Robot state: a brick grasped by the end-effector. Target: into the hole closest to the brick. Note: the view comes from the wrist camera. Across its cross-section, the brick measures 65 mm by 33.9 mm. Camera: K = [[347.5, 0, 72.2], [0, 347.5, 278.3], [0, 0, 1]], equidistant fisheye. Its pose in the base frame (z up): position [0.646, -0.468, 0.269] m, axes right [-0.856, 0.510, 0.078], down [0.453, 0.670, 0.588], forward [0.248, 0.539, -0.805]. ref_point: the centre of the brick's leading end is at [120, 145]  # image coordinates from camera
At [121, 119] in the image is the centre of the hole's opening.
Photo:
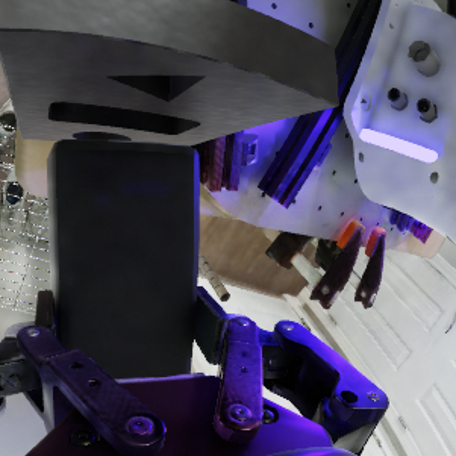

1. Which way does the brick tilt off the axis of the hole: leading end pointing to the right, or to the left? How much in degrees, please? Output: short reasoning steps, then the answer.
Leading end at [120, 145]
50 mm back along its center line: [122, 255]
If it were straight, that would be at [112, 254]
The difference has a component of 10.4 px to the right
At about 2.18 px/mm, that's 10.4 / 2.18 = 4.8 mm
Its tail end leans asin(4.8 / 50) = 6° that way, so its leading end points to the left
Answer: Left, 6°

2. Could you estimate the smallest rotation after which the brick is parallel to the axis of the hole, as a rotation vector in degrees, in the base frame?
[0, 3, -5]

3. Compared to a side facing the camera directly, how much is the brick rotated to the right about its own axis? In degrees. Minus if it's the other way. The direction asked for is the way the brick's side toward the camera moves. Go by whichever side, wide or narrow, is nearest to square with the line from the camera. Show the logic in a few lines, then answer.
Across its leading end, its midline runs from [51, 144] to [182, 149]
Square to the camera, that would run from [52, 148] to [188, 146]
So it's rolled about 17° to the right
Answer: +17

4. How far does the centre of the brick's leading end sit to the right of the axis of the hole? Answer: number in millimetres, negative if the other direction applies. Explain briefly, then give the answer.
Leading end at [120, 145], hole at [121, 119]
Gap along the axis ≈ 13.4 mm
Pushed straight in, it lands at [122, 117]
Its miss has a component of 0.6 px to the right
Scale that way ≈ 2.19 px/mm
Offset = 0.6 / 2.19 = 0.3 mm
Answer: +0.3

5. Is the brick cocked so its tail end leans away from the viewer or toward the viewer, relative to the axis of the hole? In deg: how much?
0°

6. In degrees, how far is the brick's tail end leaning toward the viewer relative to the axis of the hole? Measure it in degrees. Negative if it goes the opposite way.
0

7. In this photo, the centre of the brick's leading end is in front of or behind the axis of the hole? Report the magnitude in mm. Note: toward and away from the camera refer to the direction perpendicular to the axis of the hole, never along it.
Can't tell exactly from this view: somewhere between 14.0 mm in front and 1.0 mm in front. A closer look or another angle would help.

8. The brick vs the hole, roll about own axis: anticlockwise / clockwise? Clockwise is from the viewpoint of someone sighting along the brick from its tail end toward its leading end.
Clockwise
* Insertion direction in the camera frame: [0.07, -0.97, -0.22]
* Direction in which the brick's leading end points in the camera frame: [-0.02, -0.98, -0.20]
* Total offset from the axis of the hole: 3.3 mm
